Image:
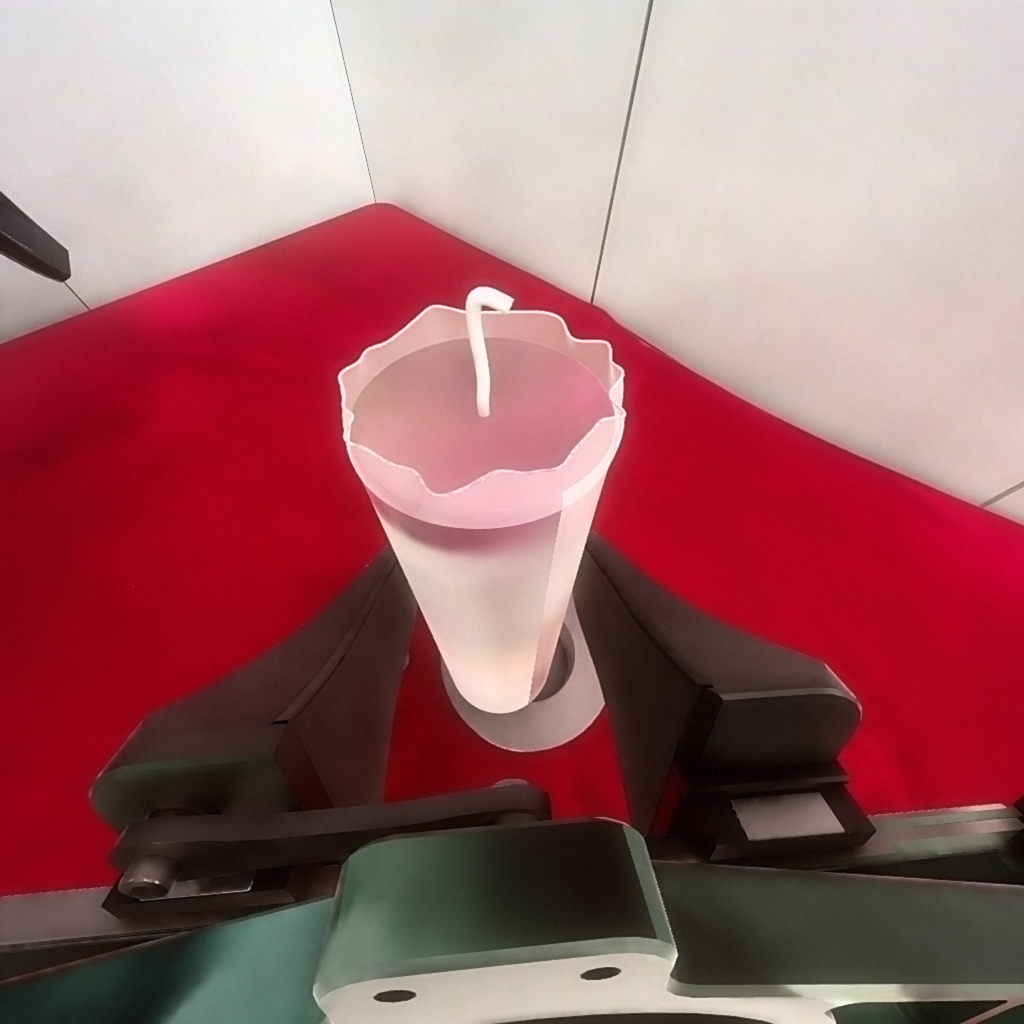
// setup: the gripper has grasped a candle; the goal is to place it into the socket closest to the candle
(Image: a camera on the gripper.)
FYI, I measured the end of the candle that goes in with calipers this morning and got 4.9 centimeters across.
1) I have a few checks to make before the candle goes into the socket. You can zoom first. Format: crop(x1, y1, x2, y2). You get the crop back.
crop(300, 330, 710, 740)
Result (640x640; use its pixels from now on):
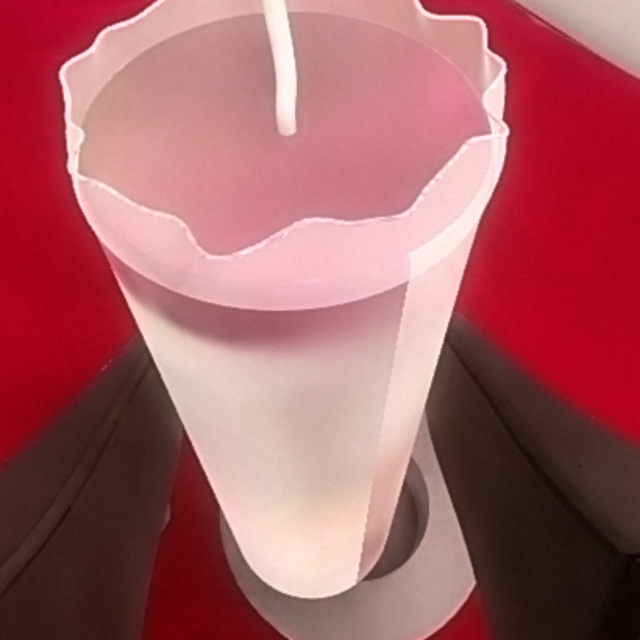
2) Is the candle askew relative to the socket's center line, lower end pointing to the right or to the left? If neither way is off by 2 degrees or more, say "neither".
neither
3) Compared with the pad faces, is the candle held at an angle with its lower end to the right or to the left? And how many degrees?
0 degrees
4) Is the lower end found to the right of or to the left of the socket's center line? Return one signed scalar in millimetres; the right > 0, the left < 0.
-14.4
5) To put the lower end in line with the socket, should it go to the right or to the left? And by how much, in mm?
right, 14.4 mm
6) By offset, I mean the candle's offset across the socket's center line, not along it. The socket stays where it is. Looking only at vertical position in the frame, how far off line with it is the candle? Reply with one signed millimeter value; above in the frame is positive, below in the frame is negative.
-6.6 mm
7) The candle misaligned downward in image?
Yes
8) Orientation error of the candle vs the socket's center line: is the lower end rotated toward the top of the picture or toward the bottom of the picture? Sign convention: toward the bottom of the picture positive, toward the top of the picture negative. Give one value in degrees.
5
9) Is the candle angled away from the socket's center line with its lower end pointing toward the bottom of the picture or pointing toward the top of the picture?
down
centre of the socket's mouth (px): [355, 499]
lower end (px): [312, 514]
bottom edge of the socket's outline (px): [357, 581]
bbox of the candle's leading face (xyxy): [236, 441, 388, 599]
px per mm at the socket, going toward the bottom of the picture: 3.1
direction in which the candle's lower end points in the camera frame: [-0.01, 0.59, 0.81]
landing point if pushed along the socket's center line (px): [312, 520]
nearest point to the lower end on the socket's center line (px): [356, 493]
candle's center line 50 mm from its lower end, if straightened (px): [311, 473]
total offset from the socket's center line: 15.8 mm
